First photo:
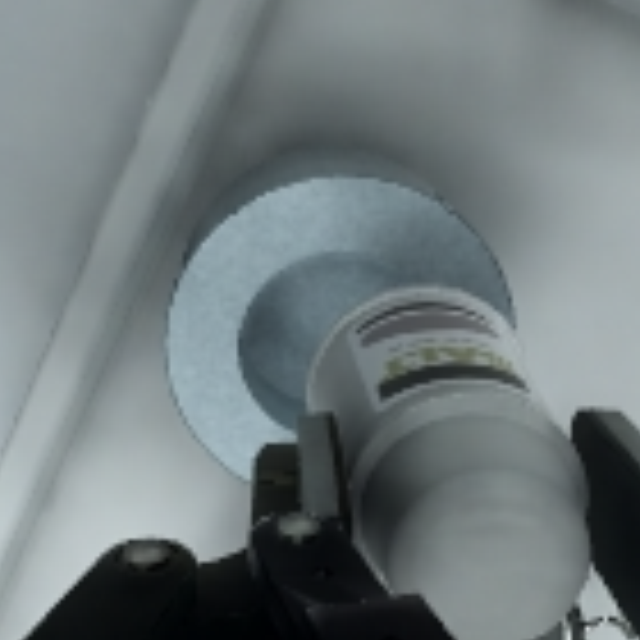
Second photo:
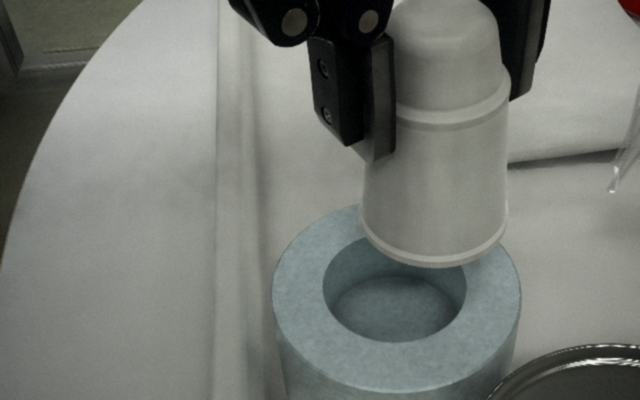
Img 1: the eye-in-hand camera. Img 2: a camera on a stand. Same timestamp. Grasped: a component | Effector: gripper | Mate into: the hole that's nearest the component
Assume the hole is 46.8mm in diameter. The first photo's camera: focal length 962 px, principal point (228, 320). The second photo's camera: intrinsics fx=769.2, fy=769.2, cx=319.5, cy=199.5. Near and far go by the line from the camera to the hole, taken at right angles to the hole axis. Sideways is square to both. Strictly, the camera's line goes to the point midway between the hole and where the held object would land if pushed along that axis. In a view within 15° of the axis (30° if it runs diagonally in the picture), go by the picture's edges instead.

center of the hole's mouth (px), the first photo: (338, 349)
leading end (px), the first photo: (416, 389)
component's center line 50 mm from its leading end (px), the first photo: (465, 506)
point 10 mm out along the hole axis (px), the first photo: (342, 363)
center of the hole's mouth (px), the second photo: (393, 283)
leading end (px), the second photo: (432, 213)
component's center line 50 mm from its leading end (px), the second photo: (437, 80)
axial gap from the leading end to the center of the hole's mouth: 25 mm
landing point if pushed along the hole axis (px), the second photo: (430, 266)
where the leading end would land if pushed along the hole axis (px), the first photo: (399, 351)

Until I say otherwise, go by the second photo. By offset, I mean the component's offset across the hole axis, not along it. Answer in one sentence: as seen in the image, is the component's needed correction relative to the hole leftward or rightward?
Its needed correction is leftward.

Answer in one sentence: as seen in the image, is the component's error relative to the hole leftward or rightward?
Its error is rightward.

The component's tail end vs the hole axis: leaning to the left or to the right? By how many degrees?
0°

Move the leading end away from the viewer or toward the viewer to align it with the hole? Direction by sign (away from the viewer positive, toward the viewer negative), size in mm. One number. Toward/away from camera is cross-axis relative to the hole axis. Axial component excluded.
-8

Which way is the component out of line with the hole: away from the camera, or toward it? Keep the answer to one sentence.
It is out of line away from the camera.

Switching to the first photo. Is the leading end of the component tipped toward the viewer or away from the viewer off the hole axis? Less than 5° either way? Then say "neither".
neither
